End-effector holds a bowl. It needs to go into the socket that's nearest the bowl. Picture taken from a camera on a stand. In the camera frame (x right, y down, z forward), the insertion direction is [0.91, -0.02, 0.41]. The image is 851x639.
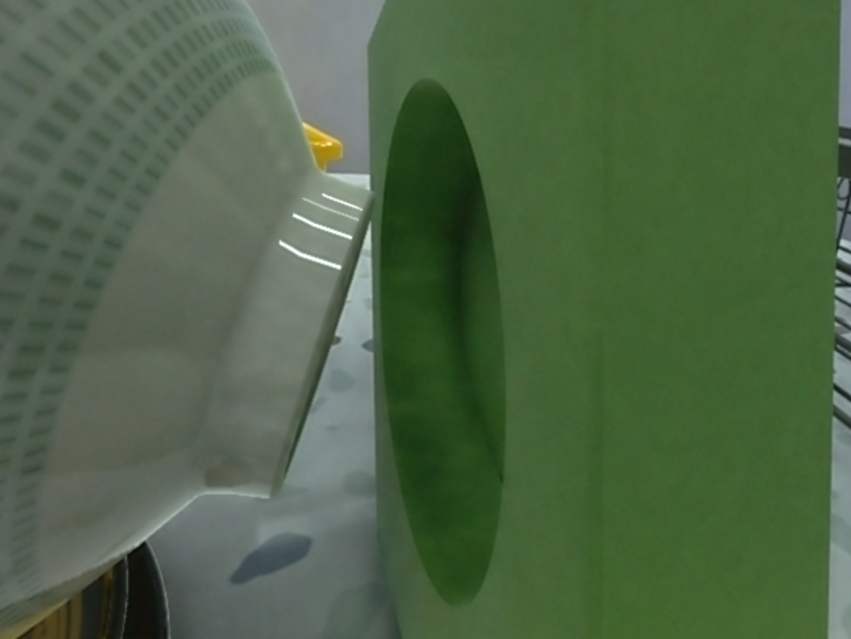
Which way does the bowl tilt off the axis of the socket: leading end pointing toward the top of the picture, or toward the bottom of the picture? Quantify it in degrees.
Down, 19°
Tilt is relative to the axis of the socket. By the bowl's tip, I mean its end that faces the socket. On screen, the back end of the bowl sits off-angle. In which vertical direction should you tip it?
Down
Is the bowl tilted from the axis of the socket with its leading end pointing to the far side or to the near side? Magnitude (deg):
Near side, 5°
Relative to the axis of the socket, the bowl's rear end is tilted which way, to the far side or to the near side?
Far side
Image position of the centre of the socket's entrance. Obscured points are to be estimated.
(416, 326)
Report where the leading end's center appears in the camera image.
(331, 334)
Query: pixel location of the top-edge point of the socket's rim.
(403, 101)
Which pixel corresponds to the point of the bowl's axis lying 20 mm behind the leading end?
(195, 301)
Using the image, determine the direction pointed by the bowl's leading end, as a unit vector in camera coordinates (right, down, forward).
[0.92, 0.29, 0.27]
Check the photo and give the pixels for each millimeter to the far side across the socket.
1.2
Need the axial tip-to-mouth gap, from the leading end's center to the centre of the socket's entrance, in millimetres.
14 mm
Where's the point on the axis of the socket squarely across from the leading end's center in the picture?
(331, 333)
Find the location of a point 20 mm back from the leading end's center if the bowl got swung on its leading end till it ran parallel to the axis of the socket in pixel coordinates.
(183, 348)
